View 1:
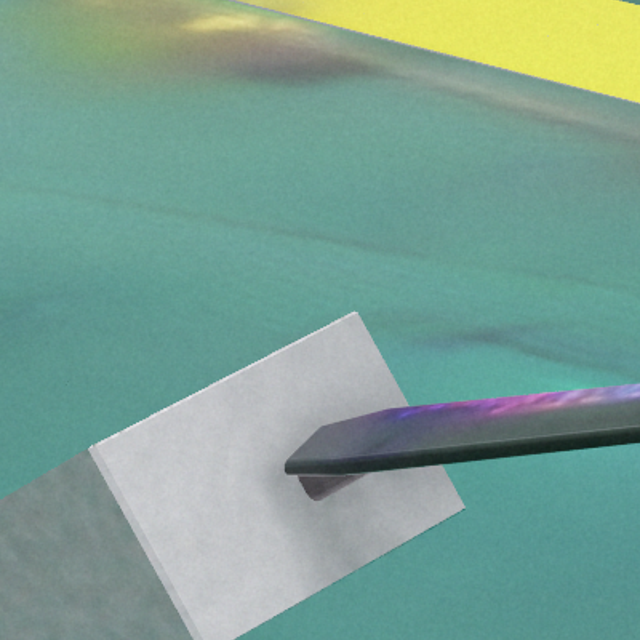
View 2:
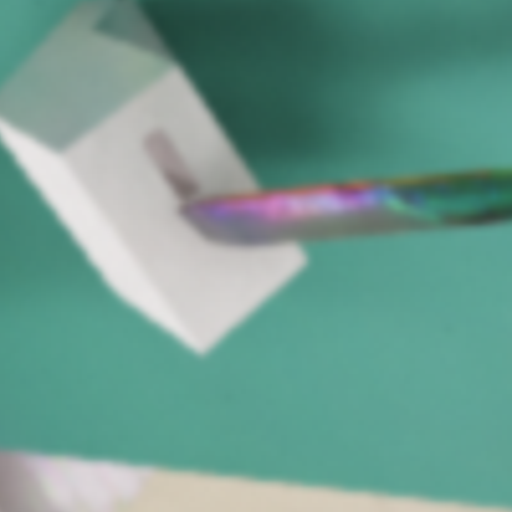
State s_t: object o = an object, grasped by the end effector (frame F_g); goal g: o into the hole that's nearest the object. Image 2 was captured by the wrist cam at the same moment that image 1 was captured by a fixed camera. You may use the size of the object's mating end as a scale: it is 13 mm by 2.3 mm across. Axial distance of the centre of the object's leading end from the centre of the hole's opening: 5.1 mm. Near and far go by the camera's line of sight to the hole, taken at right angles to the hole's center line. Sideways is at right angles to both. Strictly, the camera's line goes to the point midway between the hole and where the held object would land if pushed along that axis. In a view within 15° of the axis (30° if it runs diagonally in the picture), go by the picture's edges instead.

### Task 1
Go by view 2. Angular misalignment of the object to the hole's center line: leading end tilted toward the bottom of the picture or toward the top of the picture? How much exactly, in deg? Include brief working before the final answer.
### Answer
Leading end at [196, 224]
50 mm back along its center line: [384, 206]
If it were straight, that would be at [327, 299]
The difference has a component of 109.3 px toward the top of the picture
At about 6.55 px/mm, that's 109.3 / 6.55 = 16.7 mm
Its back end leans asin(16.7 / 50) = 20° that way, so its leading end points toward the bottom of the picture
Answer: down, 20 degrees
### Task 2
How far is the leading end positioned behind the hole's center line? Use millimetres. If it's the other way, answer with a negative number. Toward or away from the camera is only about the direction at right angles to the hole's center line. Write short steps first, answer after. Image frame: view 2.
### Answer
View 2: leading end at [196, 224], hole at [171, 165]
View 1: leading end at [306, 449], hole at [343, 464]
Let g be the gap along the axis, d the offset away from view 2's camera, and s the offset downward in view 2
s ≈ 6.9 mm
In view 2 it looks 9.1 mm out along the axis: 0.44 g + 0.9 d - 0.02 s = 9.1
In view 1 it looks -2.7 mm out along the axis: 0.75 g - 0.61 d - 0.25 s = -2.7
Solving: g = 5.0 mm, d = 7.8 mm
Answer: +7.8
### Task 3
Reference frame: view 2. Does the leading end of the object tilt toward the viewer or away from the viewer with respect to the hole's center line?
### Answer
toward
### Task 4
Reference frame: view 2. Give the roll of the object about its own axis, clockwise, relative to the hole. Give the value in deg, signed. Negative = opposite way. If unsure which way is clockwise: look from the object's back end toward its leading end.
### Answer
-10
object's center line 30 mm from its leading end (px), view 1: [538, 425]
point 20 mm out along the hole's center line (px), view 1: [464, 397]
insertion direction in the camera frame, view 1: [-0.66, 0.36, 0.66]
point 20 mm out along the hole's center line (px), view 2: [218, 189]
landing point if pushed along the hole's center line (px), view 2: [185, 218]
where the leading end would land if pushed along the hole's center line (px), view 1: [276, 467]
